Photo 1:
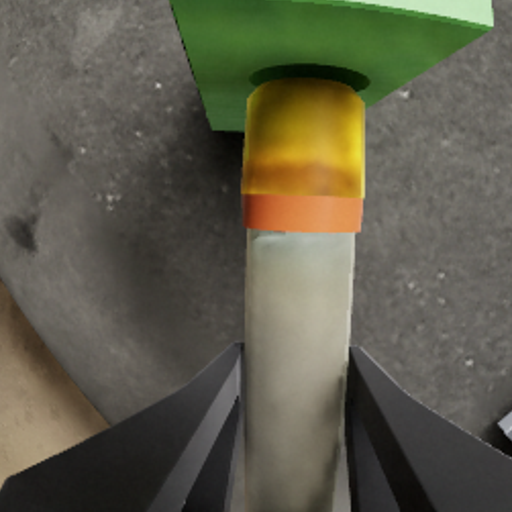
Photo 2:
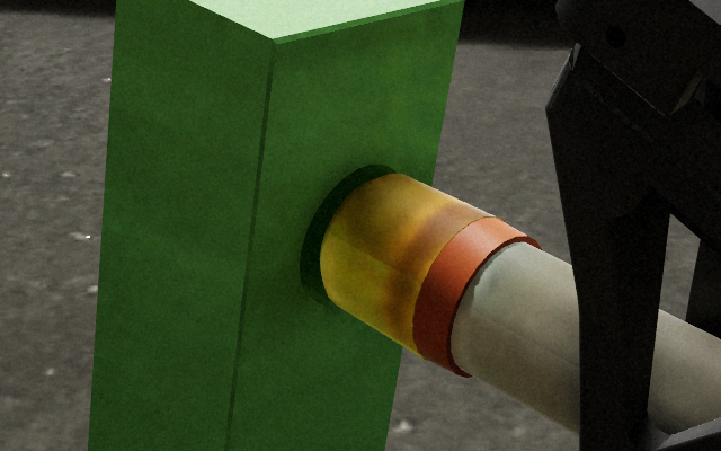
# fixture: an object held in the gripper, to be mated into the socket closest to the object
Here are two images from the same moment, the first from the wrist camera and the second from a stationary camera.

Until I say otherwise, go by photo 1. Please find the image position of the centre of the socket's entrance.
(309, 82)
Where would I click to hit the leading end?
(306, 91)
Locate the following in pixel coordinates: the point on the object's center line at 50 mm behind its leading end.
(298, 298)
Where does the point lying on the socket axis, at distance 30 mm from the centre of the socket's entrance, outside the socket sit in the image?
(305, 203)
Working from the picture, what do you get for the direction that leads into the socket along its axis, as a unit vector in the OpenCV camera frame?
[0.03, -1.00, 0.00]
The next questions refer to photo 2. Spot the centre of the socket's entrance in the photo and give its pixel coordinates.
(354, 235)
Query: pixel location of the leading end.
(362, 235)
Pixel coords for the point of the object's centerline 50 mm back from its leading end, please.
(573, 348)
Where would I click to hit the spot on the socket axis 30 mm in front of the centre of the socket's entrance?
(473, 301)
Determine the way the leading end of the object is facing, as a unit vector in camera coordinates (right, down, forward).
[-0.73, -0.39, 0.56]
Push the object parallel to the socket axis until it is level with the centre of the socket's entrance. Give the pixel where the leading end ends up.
(351, 229)
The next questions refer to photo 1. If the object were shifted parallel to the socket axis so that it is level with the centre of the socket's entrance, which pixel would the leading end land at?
(306, 80)
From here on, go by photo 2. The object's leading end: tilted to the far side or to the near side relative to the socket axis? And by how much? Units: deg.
far side, 1°
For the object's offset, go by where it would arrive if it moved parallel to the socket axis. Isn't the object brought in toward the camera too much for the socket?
Yes
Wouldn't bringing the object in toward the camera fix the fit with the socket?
No
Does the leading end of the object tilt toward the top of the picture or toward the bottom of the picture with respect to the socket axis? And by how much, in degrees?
0°
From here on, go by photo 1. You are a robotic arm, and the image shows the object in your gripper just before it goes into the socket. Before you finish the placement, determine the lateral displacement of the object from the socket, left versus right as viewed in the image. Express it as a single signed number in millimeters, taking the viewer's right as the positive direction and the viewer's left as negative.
-0.8 mm
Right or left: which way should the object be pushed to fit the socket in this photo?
It should be pushed to the right.
